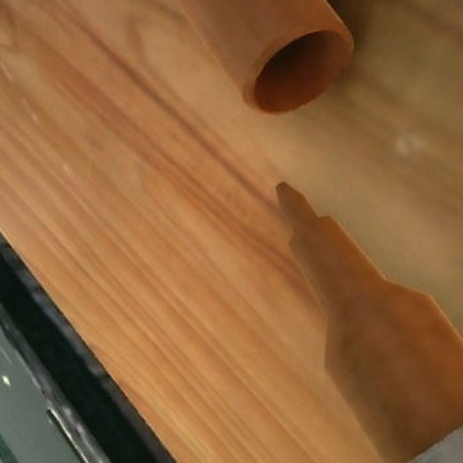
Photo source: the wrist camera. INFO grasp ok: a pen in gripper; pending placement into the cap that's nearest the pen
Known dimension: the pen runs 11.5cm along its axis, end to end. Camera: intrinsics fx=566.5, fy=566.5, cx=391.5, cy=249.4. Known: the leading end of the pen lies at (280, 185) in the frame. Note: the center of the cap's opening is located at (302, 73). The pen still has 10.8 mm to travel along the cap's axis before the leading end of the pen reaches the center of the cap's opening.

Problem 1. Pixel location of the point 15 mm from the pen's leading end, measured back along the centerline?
(378, 331)

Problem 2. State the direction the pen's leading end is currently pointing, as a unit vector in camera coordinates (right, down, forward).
[-0.56, -0.80, 0.23]

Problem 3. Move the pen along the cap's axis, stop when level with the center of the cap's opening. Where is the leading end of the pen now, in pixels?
(216, 91)

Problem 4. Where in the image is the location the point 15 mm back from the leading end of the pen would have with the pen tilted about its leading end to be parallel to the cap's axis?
(379, 331)

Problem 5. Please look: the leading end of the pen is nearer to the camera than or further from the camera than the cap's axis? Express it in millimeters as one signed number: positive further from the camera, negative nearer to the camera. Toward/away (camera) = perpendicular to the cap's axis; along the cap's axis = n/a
-5.6

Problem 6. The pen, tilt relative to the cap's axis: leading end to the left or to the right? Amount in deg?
0 deg

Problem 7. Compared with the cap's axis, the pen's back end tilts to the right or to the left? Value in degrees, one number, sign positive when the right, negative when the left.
0
